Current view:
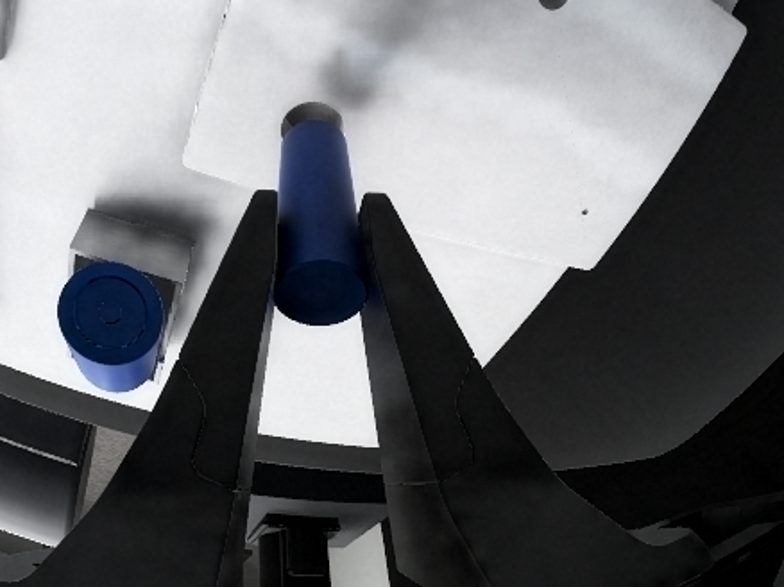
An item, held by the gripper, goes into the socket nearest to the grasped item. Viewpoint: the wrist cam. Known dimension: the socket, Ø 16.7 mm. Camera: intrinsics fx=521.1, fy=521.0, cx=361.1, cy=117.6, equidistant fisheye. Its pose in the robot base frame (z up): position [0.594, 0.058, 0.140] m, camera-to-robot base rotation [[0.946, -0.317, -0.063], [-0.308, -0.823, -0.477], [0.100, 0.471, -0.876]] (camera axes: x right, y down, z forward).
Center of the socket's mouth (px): (313, 130)
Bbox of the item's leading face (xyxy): [281, 119, 347, 176]
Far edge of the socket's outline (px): (314, 157)
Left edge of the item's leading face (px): (281, 149)
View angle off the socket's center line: 30°
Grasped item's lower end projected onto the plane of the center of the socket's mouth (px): (313, 123)
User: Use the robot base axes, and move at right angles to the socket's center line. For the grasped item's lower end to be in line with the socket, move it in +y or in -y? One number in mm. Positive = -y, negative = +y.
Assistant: 2
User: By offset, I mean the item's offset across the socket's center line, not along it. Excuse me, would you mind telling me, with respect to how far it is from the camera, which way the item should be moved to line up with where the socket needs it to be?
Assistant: Farther from the camera
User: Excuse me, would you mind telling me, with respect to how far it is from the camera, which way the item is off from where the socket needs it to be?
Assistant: Too near the camera
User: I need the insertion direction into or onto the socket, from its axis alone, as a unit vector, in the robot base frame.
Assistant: [0.00, 0.00, -1.00]
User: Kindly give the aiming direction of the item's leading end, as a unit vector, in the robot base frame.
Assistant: [0.00, -0.02, -1.00]
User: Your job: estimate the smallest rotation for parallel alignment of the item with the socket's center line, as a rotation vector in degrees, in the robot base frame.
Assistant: [1, 0, 0]
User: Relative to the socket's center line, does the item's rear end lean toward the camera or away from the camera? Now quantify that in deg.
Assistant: Toward, 1°
